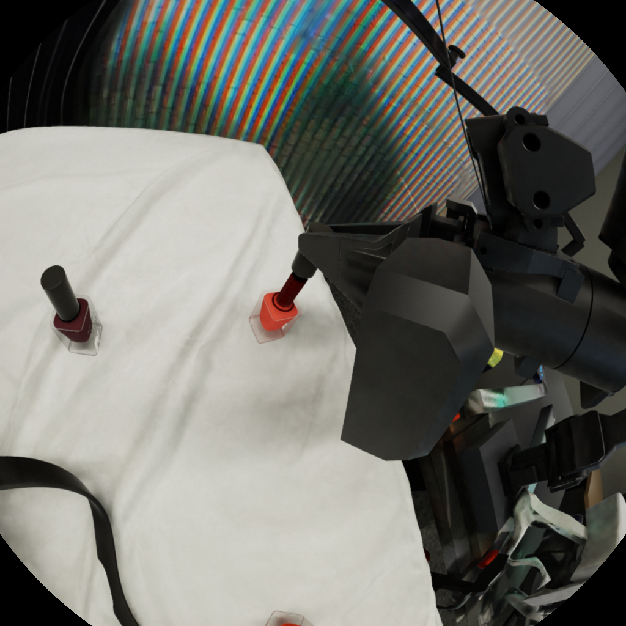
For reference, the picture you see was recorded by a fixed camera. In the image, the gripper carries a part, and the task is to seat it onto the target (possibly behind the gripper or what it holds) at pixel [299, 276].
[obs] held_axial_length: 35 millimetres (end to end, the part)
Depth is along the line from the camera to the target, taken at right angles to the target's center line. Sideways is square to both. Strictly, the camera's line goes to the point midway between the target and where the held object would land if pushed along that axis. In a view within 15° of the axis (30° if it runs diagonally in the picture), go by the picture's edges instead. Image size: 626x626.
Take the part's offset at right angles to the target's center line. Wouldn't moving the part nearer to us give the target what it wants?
Yes
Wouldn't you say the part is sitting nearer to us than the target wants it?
No
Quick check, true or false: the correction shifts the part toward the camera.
True
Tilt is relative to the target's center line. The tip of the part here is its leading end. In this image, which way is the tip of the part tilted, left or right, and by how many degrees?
Right, 6.4 degrees
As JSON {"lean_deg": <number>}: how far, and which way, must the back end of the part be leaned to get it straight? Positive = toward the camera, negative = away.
{"lean_deg": 3.3}
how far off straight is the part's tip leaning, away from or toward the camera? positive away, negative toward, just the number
-3.3°
